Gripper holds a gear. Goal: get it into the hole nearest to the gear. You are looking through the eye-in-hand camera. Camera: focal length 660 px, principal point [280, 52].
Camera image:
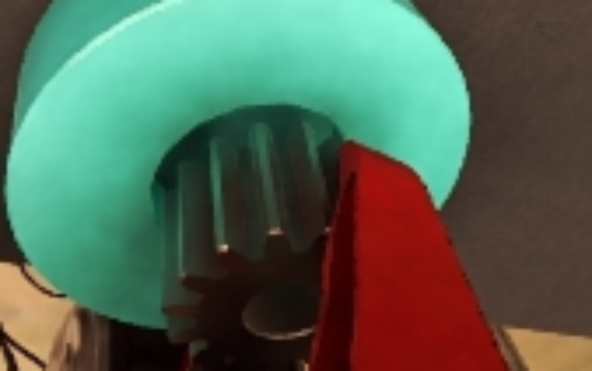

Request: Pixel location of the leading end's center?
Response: [271, 199]
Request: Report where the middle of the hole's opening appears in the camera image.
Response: [255, 187]
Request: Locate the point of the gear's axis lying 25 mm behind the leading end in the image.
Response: [288, 310]
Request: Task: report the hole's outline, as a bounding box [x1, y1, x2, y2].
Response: [149, 103, 356, 257]
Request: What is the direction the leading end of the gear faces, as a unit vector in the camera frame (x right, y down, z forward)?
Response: [-0.13, -0.58, 0.81]
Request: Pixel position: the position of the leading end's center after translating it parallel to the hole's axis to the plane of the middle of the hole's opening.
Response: [264, 176]
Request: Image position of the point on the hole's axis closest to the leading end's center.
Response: [262, 209]
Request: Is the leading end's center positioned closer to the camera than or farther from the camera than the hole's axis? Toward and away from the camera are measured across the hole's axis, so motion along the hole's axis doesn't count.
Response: closer
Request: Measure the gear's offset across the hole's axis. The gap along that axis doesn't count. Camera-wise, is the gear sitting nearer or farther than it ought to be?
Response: nearer
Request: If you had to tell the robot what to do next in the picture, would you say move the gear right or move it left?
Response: I'd say move it left.
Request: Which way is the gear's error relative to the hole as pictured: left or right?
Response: Right
